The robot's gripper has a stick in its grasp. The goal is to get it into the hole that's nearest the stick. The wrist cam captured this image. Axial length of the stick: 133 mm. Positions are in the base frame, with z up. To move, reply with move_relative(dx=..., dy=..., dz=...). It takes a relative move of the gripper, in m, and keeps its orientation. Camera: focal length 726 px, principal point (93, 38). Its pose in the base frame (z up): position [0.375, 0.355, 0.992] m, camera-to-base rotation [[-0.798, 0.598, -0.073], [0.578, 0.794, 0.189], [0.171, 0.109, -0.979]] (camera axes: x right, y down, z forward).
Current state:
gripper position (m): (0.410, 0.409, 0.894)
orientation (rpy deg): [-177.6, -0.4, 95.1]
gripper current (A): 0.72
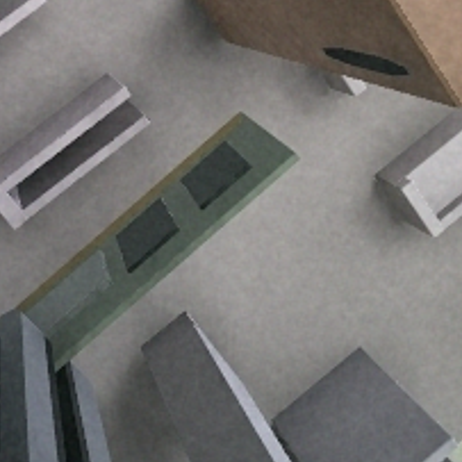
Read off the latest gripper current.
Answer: 0.72 A
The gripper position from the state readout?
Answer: (0.410, 0.409, 0.894)
